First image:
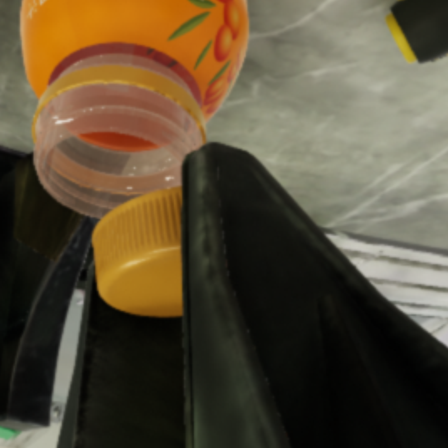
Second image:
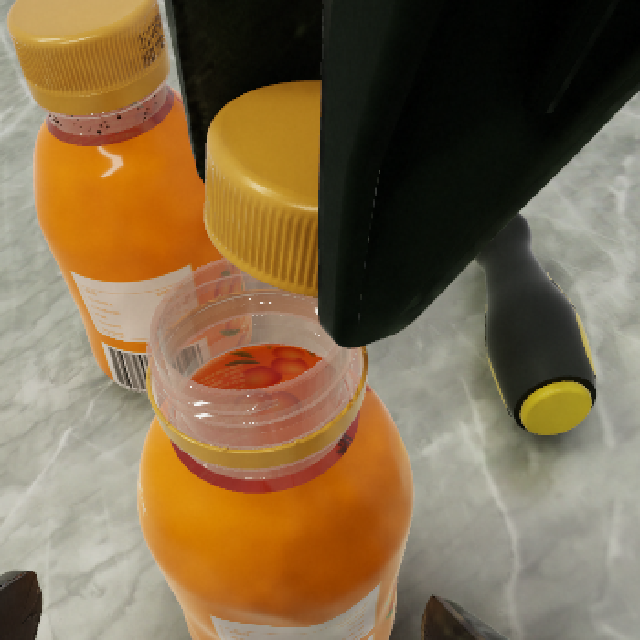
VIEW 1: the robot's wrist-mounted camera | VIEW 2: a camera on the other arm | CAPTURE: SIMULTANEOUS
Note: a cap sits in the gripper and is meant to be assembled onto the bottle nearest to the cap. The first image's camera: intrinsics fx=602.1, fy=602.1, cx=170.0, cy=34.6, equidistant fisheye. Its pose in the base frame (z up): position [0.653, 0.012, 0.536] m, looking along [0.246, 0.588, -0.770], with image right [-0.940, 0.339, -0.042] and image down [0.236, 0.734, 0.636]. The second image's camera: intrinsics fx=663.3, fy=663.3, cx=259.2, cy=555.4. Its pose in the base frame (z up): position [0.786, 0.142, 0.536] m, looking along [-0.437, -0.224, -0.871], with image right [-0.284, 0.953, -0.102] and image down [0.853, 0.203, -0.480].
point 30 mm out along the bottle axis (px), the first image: [97, 303]

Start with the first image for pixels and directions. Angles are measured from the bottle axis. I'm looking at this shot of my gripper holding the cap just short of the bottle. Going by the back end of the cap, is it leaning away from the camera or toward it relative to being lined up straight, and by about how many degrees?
Away from the camera, 5°

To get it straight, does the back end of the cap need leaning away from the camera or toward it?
Toward the camera
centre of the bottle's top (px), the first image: [113, 179]
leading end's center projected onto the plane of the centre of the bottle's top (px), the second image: [330, 272]
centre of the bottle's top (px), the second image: [248, 319]
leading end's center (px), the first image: [186, 231]
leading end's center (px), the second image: [329, 223]

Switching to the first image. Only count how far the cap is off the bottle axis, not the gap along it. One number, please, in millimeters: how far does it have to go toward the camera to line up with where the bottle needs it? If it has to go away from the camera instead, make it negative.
+4 mm

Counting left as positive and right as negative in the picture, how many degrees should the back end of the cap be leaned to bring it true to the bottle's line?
10°

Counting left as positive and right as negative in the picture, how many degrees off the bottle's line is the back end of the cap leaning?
-10°
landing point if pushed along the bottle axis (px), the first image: [187, 196]

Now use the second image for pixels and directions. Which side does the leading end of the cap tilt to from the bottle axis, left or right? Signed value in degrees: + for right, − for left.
-10

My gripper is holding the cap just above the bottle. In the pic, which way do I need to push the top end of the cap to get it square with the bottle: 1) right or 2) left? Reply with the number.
2

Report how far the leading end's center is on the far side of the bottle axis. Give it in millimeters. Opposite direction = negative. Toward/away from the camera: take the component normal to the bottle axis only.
9

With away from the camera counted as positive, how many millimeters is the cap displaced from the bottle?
9 mm
